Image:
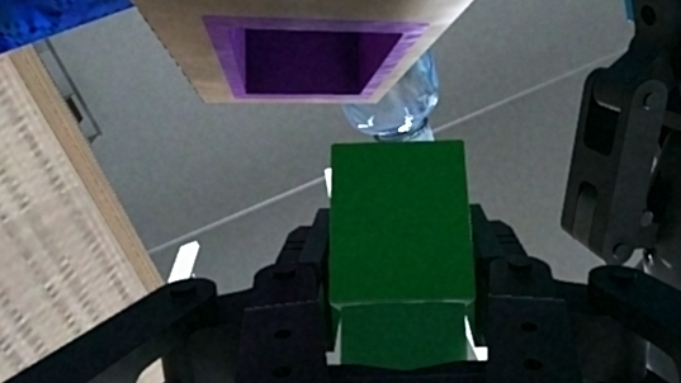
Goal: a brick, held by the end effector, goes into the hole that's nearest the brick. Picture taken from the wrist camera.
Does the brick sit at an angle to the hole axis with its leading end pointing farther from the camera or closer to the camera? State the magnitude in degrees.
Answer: farther, 15°
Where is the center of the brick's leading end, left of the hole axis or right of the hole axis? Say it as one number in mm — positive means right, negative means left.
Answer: 23
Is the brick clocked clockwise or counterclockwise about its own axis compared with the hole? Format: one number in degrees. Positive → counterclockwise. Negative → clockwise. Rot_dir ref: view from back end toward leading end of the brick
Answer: 12
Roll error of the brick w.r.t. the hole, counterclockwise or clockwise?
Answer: counterclockwise
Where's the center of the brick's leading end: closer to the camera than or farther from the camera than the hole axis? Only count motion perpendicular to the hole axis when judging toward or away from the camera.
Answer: farther
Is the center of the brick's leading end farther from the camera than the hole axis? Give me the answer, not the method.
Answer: yes
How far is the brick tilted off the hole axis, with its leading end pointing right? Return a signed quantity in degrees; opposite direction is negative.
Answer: 1
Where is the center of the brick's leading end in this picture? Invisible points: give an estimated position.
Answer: (398, 180)
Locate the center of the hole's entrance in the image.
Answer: (309, 69)
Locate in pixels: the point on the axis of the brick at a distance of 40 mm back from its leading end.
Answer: (402, 329)
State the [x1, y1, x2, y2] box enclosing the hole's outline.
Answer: [226, 27, 404, 95]
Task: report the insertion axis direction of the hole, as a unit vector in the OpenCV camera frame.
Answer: [-0.03, -1.00, 0.08]
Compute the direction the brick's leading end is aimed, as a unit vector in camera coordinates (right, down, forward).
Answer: [-0.03, -0.94, 0.33]
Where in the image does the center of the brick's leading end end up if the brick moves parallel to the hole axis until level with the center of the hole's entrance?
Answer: (394, 78)
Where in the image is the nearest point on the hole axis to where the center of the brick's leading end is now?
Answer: (311, 181)
